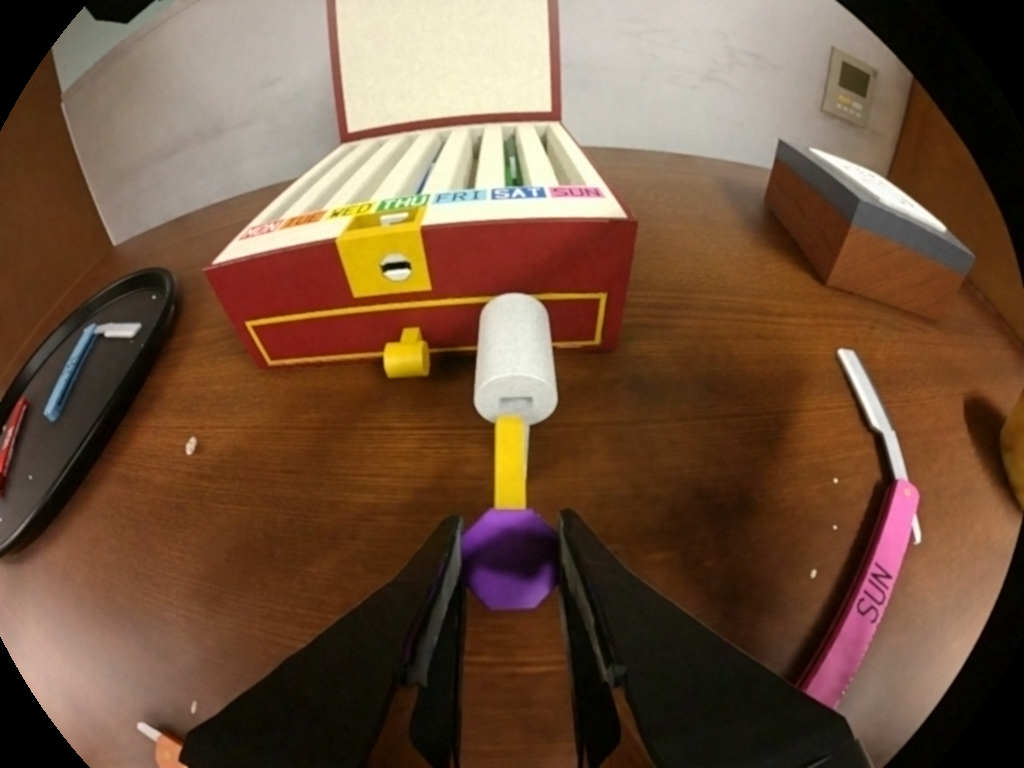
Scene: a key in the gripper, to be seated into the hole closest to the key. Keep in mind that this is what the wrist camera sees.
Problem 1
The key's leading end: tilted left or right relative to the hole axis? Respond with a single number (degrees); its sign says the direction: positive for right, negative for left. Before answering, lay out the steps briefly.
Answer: Leading end at x=509, y=416
50 mm back along its center line: x=510, y=595
If it were straight, that would be at x=510, y=592
The difference has a component of 0.1 px left
At about 4.2 px/mm, that's 0.1 / 4.2 = 0.0 mm
Its tail end leans asin(0.0 / 50) = 0° that way
So: 0
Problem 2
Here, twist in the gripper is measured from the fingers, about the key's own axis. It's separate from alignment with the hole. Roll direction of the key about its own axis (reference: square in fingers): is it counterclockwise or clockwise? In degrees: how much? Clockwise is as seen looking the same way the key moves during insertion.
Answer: 7 deg clockwise
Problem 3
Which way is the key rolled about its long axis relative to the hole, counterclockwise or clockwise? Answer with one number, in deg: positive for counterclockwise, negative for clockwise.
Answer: -8
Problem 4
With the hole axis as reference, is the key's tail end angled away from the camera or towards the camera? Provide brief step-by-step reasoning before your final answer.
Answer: If it were straight, the key would be seen about 53° from end-on
It's seen about 66° from end-on
Its tail end leans 66 - 53 = 13° away from the camera, so its leading end points towards the camera
So: Away
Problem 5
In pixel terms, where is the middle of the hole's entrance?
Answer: x=515, y=402
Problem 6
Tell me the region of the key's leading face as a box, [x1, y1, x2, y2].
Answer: [496, 414, 521, 418]
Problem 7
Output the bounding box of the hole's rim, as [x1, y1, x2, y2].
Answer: [497, 396, 533, 408]
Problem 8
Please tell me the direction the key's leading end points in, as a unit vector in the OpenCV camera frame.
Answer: [-0.01, -0.88, 0.47]
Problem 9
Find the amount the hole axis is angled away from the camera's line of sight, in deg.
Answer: 51
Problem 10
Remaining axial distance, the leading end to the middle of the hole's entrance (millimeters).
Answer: 4.9 mm
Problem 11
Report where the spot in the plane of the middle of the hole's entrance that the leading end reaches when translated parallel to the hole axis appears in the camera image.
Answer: x=509, y=402
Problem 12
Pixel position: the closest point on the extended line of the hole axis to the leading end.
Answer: x=516, y=416
